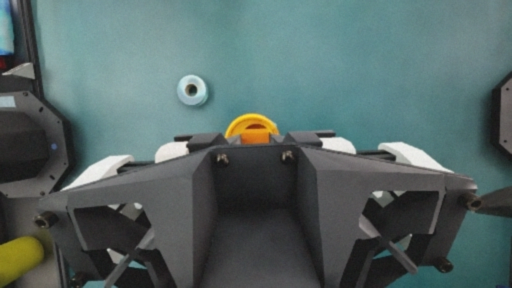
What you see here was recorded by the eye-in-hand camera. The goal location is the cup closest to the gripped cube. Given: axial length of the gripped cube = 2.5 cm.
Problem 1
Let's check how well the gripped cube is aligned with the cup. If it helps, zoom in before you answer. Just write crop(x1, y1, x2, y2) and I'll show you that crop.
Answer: crop(220, 90, 320, 190)
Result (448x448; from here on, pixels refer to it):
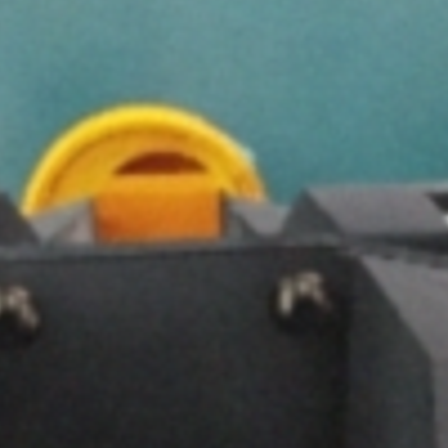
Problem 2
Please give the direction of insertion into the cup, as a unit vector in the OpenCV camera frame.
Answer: [0.08, -0.07, 0.99]
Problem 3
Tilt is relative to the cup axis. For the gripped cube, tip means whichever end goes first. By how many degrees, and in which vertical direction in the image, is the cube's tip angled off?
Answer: 8° up
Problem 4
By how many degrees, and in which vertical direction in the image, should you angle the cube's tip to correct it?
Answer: 8° down
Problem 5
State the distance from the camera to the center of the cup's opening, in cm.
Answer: 18.2 cm
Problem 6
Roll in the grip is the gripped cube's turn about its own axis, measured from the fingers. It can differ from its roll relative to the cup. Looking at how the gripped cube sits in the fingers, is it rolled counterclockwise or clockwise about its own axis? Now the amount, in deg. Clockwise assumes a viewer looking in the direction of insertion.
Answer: 0 degrees
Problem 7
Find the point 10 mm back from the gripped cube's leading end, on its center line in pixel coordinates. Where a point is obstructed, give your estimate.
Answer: (160, 236)
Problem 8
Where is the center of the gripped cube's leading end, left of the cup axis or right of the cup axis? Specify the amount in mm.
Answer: right, 4.6 mm
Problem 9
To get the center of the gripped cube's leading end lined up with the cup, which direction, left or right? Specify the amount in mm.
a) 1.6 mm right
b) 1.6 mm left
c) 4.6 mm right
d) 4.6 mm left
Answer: d
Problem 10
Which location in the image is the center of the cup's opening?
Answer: (143, 235)
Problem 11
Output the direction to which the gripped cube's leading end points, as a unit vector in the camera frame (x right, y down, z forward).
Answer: [0.02, -0.21, 0.98]
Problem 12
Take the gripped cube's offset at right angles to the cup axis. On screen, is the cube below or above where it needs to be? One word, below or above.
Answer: above
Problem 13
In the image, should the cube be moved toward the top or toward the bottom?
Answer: Bottom
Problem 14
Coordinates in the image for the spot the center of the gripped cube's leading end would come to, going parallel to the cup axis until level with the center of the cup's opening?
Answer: (162, 226)
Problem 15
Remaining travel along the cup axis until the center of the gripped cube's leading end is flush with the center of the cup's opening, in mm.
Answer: Unclear from nearly end-on: about 0 to 9 mm. A side view would help.
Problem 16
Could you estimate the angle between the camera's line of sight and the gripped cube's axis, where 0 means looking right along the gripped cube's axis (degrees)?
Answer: 11 degrees
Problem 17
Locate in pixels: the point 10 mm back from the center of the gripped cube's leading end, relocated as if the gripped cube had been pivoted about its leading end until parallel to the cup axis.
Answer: (157, 229)
